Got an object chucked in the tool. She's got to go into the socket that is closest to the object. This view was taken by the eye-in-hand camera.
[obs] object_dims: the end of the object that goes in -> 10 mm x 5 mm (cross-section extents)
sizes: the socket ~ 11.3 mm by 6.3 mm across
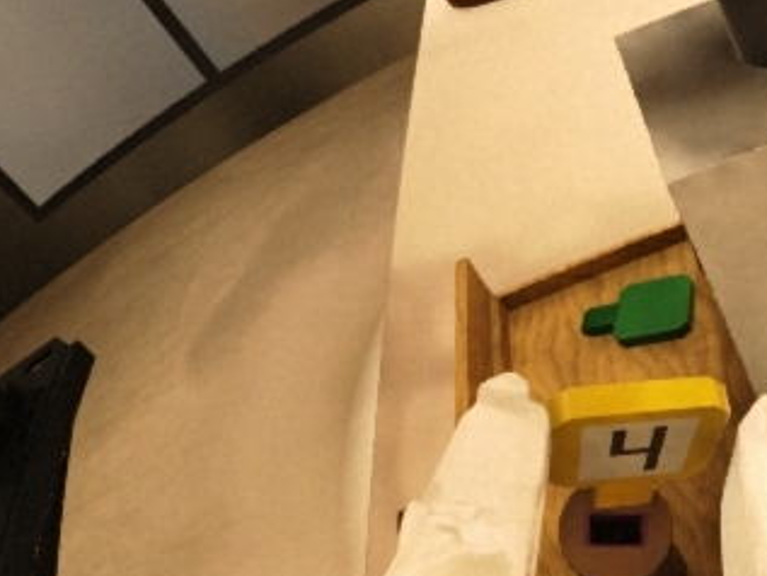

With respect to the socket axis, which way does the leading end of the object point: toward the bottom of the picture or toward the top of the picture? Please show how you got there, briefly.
Leading end at (619, 498)
30 mm back along its center line: (635, 425)
If it were straight, that would be at (622, 464)
The difference has a component of 40.0 px toward the top of the picture
At about 6.6 px/mm, that's 40.0 / 6.6 = 6.1 mm
Its rear end leans asin(6.1 / 30) = 12° that way, so its leading end points toward the bottom of the picture
Answer: Down
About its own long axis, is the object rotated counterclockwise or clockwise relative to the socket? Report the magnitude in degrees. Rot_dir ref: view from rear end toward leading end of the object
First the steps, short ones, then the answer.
Across its leading end, its midline runs from (595, 501) to (644, 496)
Matched to the socket, that would run from (594, 497) to (644, 499)
So it's rolled about 9° counterclockwise
Answer: 9° counterclockwise
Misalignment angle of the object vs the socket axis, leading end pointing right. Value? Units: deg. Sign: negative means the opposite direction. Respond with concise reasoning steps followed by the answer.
Leading end at (619, 498)
30 mm back along its center line: (635, 425)
If it were straight, that would be at (622, 464)
The difference has a component of 14.0 px right
At about 6.77 px/mm, that's 14.0 / 6.77 = 2.1 mm
Its rear end leans asin(2.1 / 30) = 4° that way, so its leading end points left
Answer: -4
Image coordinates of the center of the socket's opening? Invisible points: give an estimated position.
(615, 529)
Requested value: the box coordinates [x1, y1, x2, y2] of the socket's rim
[588, 513, 642, 545]
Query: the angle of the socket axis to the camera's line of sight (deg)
8
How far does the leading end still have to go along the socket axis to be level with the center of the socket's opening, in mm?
Unclear when looking along the axis: probably 19 to 38 mm. A look from the side would settle it.
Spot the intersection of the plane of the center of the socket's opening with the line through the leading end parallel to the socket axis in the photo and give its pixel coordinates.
(617, 519)
